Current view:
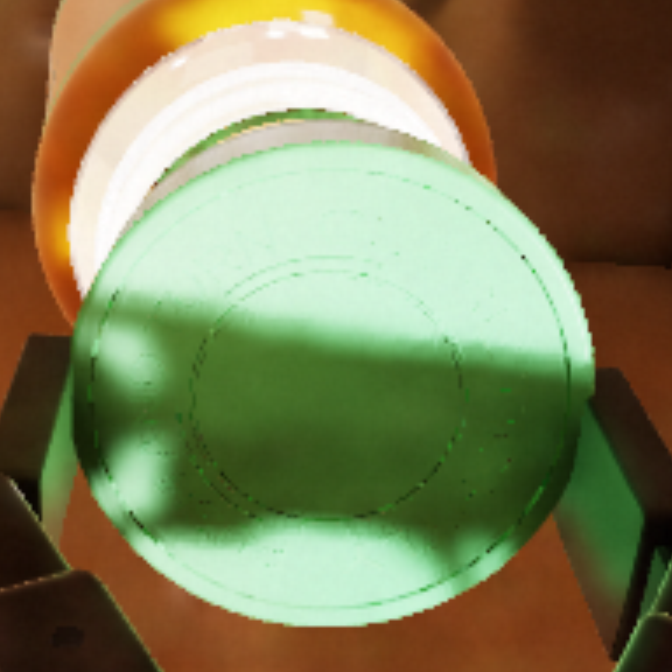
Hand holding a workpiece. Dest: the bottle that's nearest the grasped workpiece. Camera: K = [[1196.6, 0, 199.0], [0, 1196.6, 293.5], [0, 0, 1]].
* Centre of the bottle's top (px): [299, 293]
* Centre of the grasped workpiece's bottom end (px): [320, 350]
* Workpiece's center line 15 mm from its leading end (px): [325, 390]
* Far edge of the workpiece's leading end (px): [387, 545]
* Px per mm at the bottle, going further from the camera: 5.6
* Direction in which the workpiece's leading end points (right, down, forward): [0.04, -0.32, 0.95]
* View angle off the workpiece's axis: 21 degrees
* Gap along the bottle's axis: 19 mm
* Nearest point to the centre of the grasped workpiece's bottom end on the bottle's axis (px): [318, 346]
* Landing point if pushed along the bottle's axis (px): [300, 297]

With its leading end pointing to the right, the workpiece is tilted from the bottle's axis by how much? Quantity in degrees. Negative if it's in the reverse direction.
4

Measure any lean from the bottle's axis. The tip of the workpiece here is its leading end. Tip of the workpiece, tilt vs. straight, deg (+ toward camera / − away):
-7°

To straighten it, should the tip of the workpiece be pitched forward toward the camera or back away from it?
The tip should be pitched forward toward the camera.
